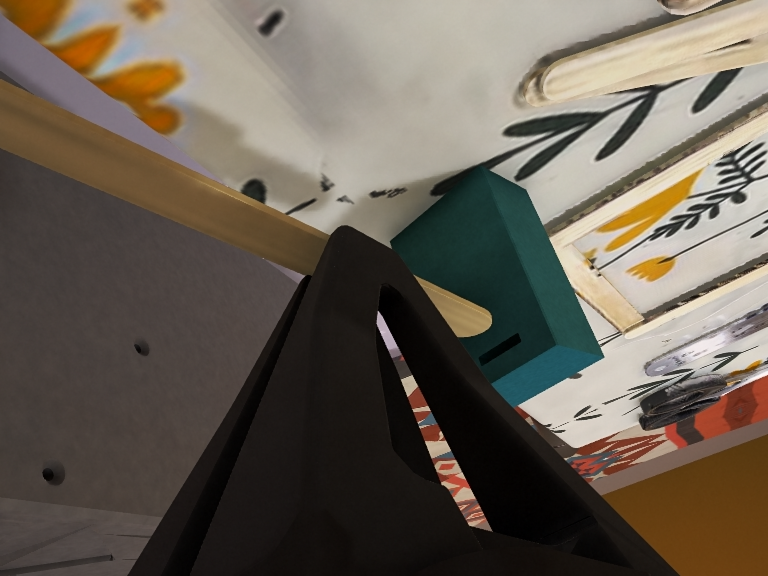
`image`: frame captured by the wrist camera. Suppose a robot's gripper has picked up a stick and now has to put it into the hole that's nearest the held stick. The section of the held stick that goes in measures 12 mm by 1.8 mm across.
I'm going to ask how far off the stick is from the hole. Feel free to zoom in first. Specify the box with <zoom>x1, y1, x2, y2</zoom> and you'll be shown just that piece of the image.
<zoom>400, 220, 570, 390</zoom>
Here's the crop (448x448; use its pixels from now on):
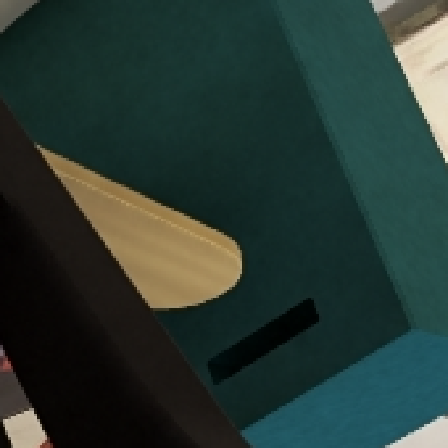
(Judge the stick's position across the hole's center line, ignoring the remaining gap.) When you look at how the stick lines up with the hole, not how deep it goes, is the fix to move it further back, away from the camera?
Yes
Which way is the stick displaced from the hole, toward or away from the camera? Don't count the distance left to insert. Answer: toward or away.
toward
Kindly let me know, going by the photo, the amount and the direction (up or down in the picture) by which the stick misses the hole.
Up, 4 mm
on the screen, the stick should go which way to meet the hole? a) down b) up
a
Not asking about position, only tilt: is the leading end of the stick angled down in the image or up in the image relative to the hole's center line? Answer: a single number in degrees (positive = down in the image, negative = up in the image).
7
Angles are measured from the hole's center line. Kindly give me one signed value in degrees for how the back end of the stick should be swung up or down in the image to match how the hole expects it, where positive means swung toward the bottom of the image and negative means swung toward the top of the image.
+7°
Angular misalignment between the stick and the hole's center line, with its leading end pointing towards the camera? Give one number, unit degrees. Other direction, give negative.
7
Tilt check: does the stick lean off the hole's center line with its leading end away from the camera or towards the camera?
towards
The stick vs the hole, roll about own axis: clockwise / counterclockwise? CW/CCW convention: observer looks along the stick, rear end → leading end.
clockwise
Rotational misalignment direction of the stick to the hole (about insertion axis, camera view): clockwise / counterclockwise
clockwise
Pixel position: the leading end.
(216, 288)
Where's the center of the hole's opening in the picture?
(261, 342)
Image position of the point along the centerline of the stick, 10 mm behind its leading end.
(136, 253)
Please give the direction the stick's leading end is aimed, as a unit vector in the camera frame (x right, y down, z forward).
[0.75, 0.33, 0.57]
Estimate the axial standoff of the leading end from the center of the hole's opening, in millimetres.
10
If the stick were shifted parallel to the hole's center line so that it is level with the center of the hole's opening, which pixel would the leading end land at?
(283, 305)
